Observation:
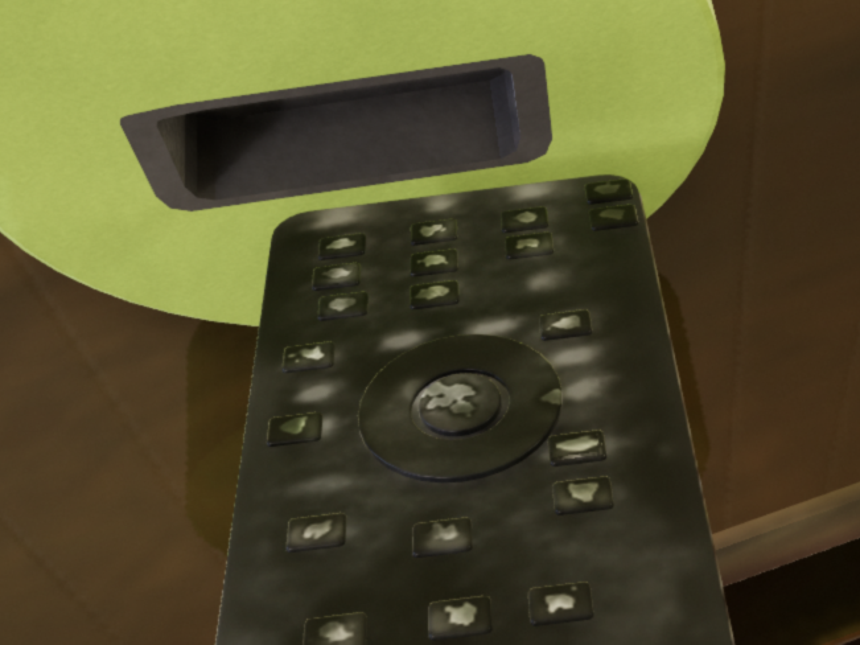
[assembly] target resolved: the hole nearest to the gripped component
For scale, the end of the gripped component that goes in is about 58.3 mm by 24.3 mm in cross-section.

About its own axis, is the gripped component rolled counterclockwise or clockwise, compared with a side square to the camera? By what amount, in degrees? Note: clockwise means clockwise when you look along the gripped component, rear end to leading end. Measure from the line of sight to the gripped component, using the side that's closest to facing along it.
Counterclockwise, 6°

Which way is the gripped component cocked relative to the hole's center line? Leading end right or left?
Right

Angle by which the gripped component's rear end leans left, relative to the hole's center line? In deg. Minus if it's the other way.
4

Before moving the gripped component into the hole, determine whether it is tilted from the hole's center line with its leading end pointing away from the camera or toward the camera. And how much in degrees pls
Away, 21°

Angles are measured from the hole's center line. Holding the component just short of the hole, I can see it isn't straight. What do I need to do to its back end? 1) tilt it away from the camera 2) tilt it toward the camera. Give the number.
1

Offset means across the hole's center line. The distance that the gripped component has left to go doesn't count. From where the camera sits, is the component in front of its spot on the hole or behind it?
in front

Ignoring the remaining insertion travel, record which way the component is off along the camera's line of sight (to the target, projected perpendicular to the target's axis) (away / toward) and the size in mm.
Toward, 3 mm

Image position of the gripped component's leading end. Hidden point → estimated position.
[463, 244]

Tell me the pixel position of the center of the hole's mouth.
[345, 137]

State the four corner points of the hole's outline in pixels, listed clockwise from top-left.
[152, 117], [511, 66], [523, 155], [192, 203]

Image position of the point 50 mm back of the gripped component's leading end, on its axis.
[471, 468]

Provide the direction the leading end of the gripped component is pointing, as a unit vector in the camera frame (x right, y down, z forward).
[-0.06, -0.54, 0.84]

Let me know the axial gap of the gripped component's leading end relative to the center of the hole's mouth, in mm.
26 mm

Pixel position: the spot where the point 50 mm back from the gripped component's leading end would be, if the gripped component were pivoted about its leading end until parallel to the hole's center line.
[497, 538]

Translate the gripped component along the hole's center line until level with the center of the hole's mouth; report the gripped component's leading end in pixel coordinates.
[448, 118]

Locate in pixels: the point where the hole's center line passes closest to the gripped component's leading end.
[354, 264]
